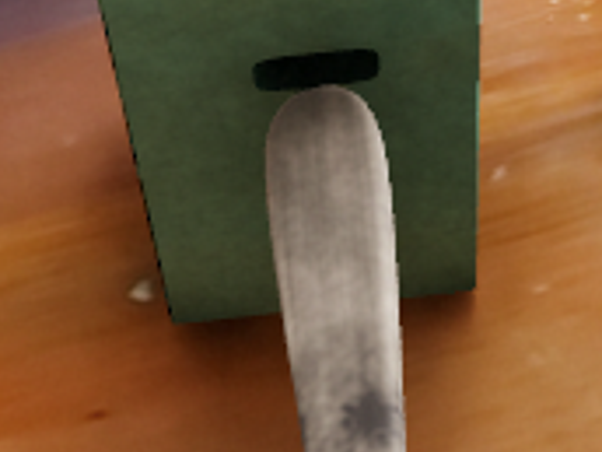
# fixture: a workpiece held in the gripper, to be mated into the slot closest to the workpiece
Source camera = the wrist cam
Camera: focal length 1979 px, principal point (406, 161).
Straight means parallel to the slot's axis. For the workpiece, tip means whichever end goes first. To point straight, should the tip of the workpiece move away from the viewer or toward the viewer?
toward
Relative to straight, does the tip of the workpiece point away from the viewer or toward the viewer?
away
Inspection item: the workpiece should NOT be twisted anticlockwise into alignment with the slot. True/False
True
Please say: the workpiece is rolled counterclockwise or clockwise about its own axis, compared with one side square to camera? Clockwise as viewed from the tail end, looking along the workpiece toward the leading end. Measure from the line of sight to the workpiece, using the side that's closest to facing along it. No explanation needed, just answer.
Counterclockwise
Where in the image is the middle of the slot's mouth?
(316, 70)
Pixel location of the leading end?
(318, 97)
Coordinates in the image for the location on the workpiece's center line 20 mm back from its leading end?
(331, 226)
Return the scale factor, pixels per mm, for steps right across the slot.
8.4
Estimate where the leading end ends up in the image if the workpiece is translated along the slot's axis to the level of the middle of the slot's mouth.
(315, 70)
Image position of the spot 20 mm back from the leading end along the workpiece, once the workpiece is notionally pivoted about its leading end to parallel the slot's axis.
(335, 239)
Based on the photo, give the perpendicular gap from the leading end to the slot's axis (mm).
0.2
